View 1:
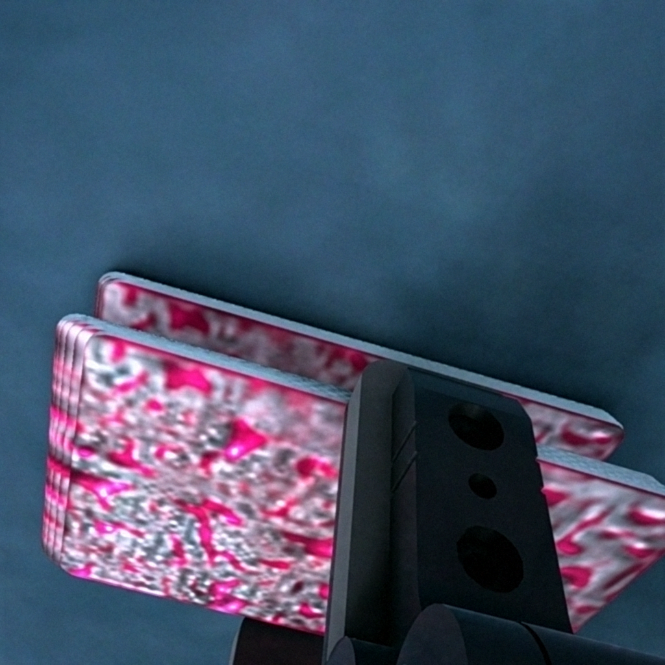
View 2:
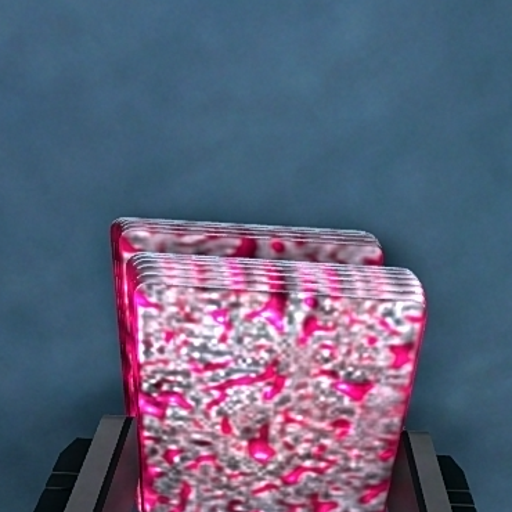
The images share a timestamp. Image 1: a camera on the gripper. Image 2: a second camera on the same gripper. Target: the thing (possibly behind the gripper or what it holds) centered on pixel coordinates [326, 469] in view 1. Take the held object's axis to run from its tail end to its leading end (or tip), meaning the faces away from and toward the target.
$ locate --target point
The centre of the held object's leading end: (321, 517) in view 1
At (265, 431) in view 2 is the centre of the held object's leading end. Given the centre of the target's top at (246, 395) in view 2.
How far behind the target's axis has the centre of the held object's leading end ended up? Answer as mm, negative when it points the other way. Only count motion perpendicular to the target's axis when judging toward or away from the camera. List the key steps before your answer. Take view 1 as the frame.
View 1: leading end at (321, 517), target at (326, 469)
View 2: leading end at (265, 431), target at (246, 395)
Let g be the gap along the axis, d the offset away from view 1's camera, and s the offset to the right in view 1
s ≈ 0.1 mm
In view 1 it looks 7.7 mm out along the axis: 0.77 g + 0.64 d = 7.7
In view 2 it looks 5.3 mm across the axis (right is positive): -0.97 d + 0.26 s = 5.3
Solving: g = 14.5 mm, d = -5.4 mm
Final answer: -5.4

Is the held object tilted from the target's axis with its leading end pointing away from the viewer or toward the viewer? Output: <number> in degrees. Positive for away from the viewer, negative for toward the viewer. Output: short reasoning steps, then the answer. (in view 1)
If it were straight, the held object would be seen about 54° from end-on
It's seen about 54° from end-on
Its tail end leans 54 - 54 = 0°
Final answer: 0

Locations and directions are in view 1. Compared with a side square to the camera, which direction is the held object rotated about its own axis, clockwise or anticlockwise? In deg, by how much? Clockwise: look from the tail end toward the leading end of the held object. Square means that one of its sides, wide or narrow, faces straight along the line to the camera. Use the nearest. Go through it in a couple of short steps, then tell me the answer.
Across its leading end, its midline runs from (50, 447) to (568, 581)
Square to the camera, that would run from (54, 485) to (592, 550)
So it's rolled about 12° clockwise
Final answer: 12° clockwise

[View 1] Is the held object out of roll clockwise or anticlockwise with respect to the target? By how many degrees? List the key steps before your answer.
Across its leading end, its midline runs from (50, 447) to (568, 581)
Matched to the target, that would run from (50, 447) to (568, 582)
So it's rolled about 0°
Final answer: 0°
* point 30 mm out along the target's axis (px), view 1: (309, 626)
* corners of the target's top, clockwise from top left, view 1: (100, 274), (634, 429), (481, 603), (73, 503)
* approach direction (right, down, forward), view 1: [0.08, -0.63, 0.77]
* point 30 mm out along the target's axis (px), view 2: (238, 482)
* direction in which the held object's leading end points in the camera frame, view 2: [-0.04, -0.48, 0.87]
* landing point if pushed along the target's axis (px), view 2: (267, 393)
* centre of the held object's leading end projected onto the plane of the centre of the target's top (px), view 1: (329, 450)
